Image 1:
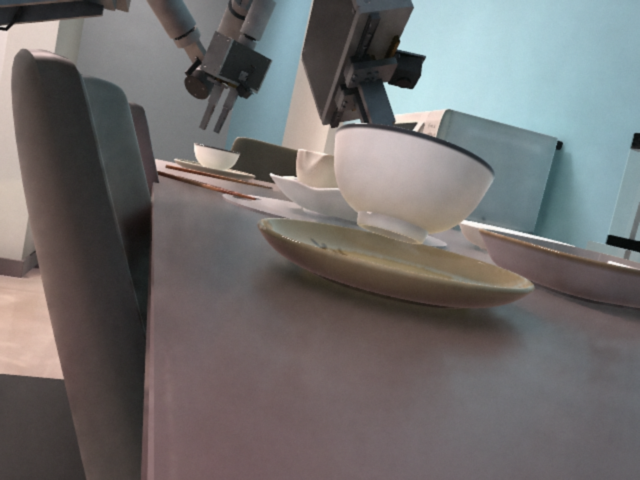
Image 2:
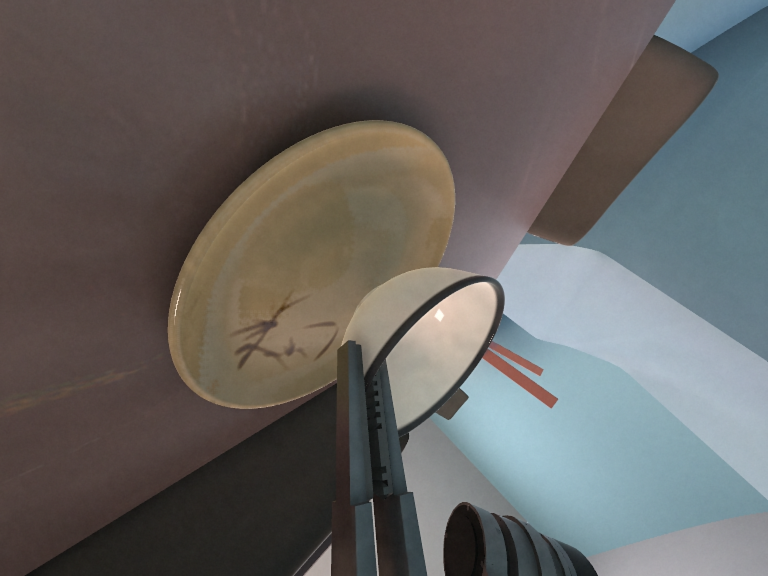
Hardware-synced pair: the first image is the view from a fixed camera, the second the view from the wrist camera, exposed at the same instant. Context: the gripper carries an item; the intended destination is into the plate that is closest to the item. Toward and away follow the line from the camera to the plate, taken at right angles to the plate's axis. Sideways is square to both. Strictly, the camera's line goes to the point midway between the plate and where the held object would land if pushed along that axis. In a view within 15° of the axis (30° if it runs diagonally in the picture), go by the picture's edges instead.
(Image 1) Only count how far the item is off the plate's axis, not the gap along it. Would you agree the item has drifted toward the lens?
Yes
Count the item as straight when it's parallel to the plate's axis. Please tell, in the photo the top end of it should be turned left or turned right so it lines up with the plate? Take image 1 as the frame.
left
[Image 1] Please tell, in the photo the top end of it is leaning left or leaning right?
right
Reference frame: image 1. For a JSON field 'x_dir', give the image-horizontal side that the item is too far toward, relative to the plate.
left
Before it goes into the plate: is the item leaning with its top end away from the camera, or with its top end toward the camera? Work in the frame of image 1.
away
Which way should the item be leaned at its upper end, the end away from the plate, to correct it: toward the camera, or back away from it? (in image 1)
Toward the camera
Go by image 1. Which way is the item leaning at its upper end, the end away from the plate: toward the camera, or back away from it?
Back away from it
